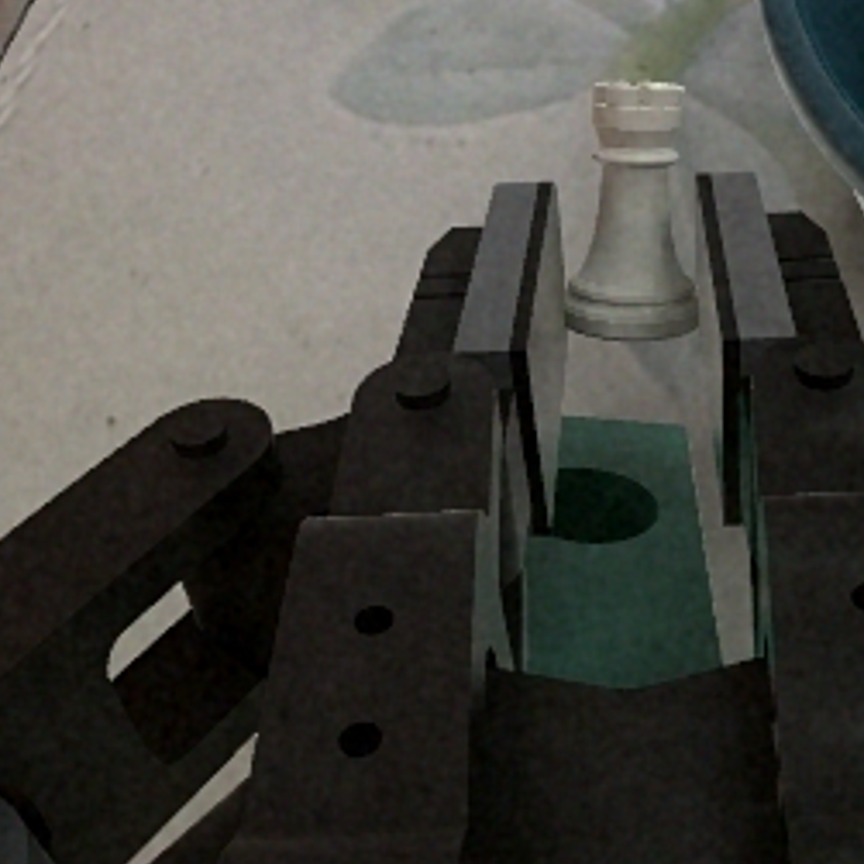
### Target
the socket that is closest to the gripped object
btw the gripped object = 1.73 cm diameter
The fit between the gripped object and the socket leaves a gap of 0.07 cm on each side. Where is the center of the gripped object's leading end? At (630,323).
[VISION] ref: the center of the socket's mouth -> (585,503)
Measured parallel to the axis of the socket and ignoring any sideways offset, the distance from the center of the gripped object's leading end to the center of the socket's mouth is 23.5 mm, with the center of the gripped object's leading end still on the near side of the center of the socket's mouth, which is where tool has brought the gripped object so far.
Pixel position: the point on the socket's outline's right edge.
(659,511)
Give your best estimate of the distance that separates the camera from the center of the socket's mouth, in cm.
14.9 cm
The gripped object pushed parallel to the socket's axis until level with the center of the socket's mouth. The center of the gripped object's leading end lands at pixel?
(611,491)
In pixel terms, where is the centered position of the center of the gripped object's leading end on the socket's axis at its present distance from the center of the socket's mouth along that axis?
(602,332)
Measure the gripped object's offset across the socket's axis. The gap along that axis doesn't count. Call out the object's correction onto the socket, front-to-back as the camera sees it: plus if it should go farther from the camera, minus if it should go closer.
-3.6 mm
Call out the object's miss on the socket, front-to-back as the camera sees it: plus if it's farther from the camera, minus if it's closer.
+3.6 mm
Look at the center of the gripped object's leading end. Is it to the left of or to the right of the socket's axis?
Right
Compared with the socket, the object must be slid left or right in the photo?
Left
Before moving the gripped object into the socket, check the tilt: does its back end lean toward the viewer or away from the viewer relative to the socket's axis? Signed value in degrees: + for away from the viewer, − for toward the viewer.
+6
